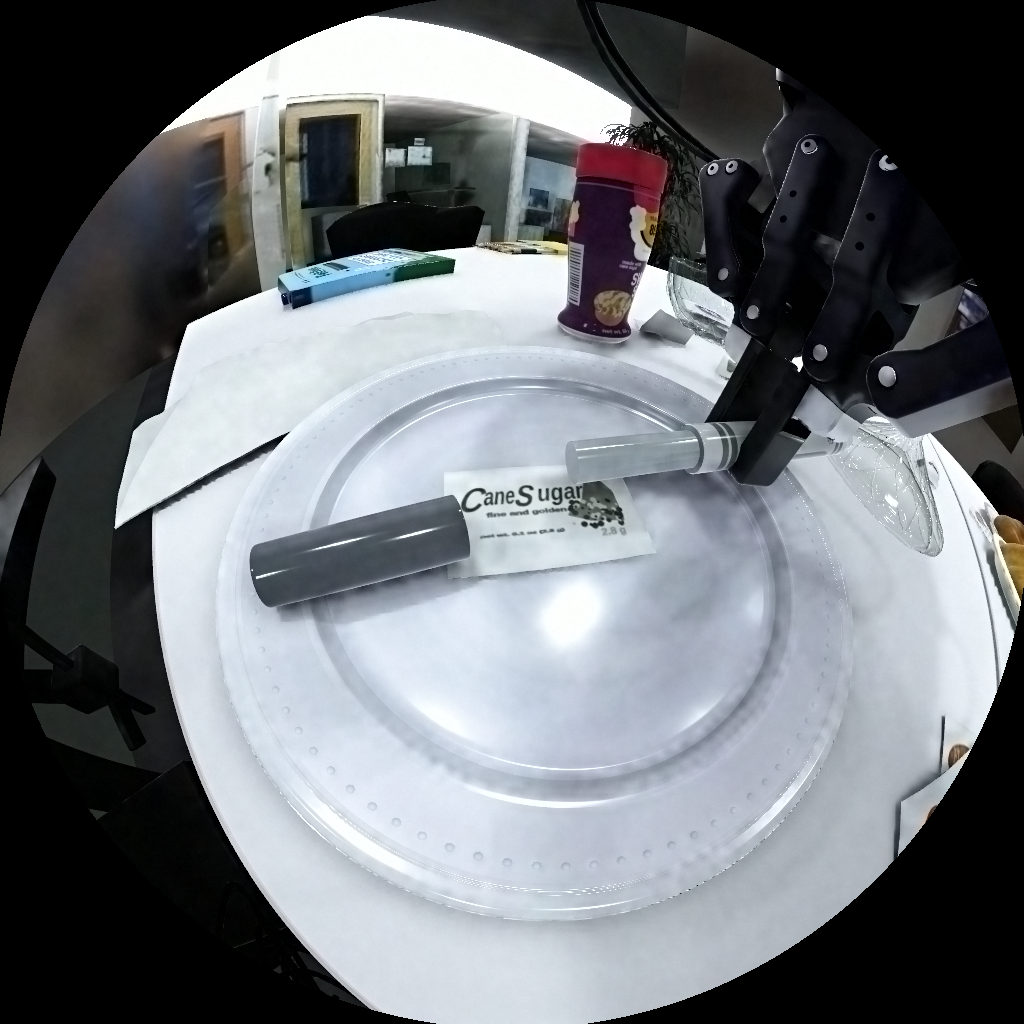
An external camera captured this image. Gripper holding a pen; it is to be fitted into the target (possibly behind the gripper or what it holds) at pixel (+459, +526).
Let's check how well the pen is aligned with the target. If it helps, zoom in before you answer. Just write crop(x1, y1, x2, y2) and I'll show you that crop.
crop(350, 280, 770, 700)
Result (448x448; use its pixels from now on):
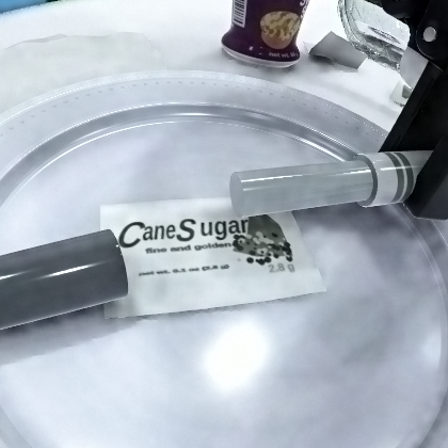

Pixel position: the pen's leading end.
(236, 195)

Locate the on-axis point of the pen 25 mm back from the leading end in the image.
(328, 184)

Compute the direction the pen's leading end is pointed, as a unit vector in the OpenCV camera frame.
[-0.98, 0.15, -0.12]

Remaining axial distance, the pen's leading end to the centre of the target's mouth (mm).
30.9 mm

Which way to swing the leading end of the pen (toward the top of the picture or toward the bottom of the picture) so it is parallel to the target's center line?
down

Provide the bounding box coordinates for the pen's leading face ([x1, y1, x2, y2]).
[229, 172, 244, 217]

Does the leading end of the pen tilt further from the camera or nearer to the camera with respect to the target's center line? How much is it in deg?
further, 14°

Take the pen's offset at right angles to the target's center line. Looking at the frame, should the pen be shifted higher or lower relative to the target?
Lower

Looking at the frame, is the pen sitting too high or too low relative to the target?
Too high

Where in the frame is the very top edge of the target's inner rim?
(109, 230)

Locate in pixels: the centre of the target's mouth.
(116, 263)

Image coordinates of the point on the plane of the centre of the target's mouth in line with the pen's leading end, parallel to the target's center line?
(107, 222)
